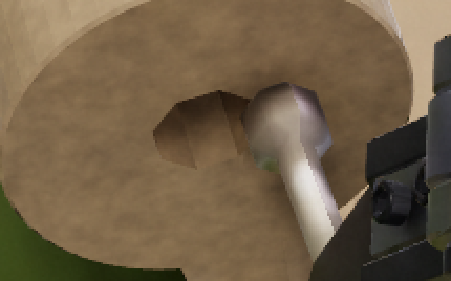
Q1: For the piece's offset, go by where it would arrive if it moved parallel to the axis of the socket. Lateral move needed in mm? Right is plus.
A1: -10 mm
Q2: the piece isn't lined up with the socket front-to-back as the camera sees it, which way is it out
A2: forward, toward the camera
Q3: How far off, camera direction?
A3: 1 mm too close to the camera.
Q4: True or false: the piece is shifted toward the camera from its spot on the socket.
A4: True
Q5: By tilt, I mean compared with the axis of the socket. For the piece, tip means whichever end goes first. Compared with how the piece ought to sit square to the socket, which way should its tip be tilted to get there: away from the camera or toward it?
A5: Toward it
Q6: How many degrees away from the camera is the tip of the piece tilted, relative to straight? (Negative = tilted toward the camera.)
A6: 4°
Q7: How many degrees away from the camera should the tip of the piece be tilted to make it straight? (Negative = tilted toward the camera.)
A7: -4°
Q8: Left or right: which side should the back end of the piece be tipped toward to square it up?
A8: Left
